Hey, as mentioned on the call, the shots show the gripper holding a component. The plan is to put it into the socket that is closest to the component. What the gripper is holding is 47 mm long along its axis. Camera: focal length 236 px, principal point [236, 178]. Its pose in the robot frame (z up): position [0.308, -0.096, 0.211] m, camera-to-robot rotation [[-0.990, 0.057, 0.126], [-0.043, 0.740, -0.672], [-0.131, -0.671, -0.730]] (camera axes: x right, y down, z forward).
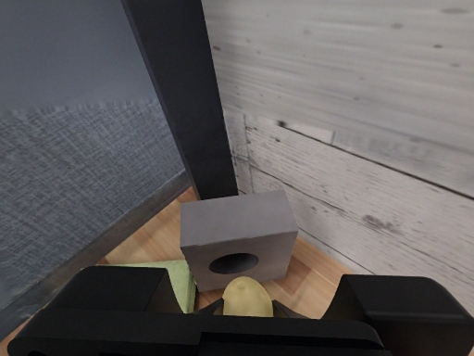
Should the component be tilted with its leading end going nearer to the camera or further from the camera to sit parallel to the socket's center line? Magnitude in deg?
9° further

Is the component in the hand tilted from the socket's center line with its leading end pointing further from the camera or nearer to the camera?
nearer
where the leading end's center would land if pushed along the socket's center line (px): [237, 260]
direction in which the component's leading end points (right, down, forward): [-0.21, -0.80, 0.55]

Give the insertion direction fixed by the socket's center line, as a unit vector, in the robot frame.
[0.19, -0.98, 0.00]

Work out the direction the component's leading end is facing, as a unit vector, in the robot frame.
[0.23, -0.96, 0.16]
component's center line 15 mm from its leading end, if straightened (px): [243, 301]
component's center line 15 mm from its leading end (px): [244, 302]
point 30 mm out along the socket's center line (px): [240, 311]
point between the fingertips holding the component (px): [246, 304]
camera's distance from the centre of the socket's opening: 17.8 cm

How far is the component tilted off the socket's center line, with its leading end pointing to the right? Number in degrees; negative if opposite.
-3

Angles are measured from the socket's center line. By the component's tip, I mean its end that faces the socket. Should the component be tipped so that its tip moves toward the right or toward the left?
Its tip should move toward the right.
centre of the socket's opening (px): [234, 264]

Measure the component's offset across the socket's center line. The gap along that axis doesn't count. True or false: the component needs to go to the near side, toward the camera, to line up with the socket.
False

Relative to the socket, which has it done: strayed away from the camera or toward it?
toward
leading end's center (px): [239, 277]

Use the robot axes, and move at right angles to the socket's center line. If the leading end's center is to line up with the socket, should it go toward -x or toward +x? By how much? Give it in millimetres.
2.7 mm +x

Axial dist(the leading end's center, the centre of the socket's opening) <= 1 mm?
no
